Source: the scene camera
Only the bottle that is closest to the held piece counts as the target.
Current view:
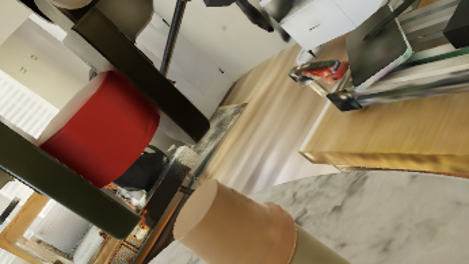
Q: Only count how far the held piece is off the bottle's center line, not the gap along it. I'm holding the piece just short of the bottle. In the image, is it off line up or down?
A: up
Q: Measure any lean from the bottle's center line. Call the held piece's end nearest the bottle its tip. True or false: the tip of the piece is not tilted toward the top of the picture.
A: True
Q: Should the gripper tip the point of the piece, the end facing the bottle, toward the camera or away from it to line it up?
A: Toward the camera
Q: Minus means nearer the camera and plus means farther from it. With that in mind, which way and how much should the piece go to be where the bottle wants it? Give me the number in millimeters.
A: -3.8 mm
